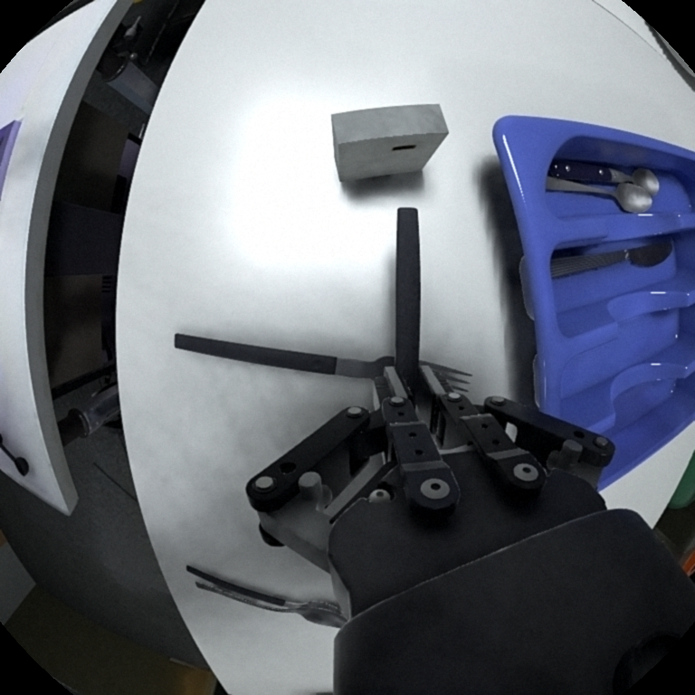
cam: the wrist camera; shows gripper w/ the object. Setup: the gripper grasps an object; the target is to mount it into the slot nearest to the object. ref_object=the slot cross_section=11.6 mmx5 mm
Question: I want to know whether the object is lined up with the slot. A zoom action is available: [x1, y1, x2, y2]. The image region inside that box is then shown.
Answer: [290, 110, 470, 290]
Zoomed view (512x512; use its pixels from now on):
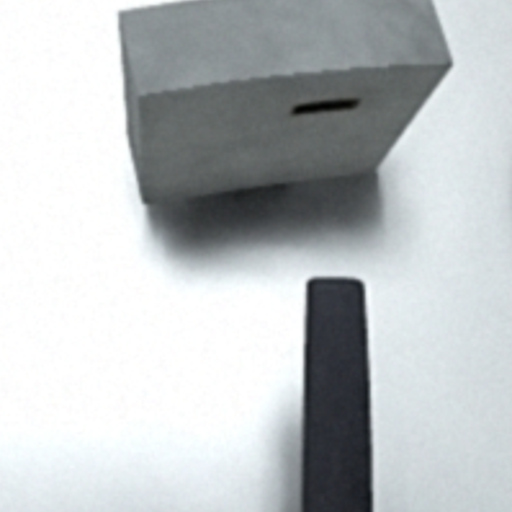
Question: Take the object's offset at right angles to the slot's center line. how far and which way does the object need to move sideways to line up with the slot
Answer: 5.7 mm right
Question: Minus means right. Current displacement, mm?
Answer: 5.7 mm
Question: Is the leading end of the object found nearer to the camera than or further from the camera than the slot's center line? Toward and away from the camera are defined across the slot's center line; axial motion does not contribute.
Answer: Nearer
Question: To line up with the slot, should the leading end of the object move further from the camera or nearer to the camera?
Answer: Further
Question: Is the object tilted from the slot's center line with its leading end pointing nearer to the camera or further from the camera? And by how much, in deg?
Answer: Nearer, 7°
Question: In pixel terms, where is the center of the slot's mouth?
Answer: (325, 106)
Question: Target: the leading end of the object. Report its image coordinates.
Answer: (335, 277)
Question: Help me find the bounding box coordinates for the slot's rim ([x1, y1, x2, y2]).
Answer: [292, 99, 358, 114]
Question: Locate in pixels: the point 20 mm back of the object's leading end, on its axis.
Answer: (337, 395)
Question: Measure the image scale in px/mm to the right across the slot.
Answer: 5.6
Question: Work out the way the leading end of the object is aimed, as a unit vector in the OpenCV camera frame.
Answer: [-0.04, -0.93, -0.38]
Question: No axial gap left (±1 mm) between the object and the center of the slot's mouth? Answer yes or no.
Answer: No
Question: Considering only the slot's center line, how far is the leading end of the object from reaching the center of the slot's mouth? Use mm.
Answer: 32.8 mm
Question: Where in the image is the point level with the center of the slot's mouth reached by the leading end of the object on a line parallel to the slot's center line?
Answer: (290, 102)
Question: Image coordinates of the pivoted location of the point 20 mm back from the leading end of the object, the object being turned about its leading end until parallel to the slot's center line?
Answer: (360, 393)
